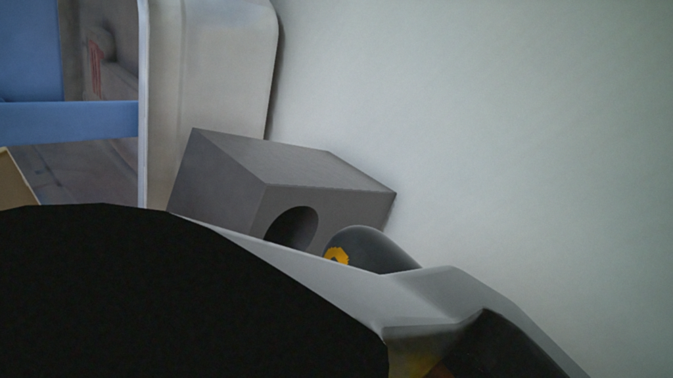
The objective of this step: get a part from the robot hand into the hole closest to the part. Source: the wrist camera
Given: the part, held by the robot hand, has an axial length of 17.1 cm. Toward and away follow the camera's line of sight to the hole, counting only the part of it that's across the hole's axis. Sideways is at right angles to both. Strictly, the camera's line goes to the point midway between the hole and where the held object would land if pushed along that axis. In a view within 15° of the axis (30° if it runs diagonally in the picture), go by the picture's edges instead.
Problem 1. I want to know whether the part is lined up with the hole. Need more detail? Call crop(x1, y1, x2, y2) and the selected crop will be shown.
crop(190, 30, 430, 270)
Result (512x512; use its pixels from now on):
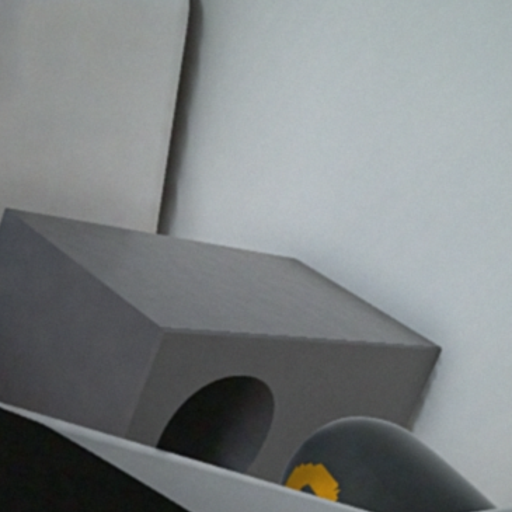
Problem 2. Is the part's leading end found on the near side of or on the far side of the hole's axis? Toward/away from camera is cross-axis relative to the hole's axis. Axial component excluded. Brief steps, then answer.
Leading end at [326, 457], hole at [215, 441]
Gap along the axis ≈ 21.0 mm
Pushed straight in, it lands at [196, 357]
Its miss has a component of 67.2 px to the near side
Scale that way ≈ 5.22 px/mm
Offset = 67.2 / 5.22 = 12.9 mm
Answer: Near side
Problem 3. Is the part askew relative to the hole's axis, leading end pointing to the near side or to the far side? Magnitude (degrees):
6° to the far side
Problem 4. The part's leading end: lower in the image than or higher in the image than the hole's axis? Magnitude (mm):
6.3 mm higher
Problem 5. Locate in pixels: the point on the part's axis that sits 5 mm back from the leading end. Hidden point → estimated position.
[354, 490]
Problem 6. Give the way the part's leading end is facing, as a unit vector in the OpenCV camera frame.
[-0.52, -0.54, 0.67]
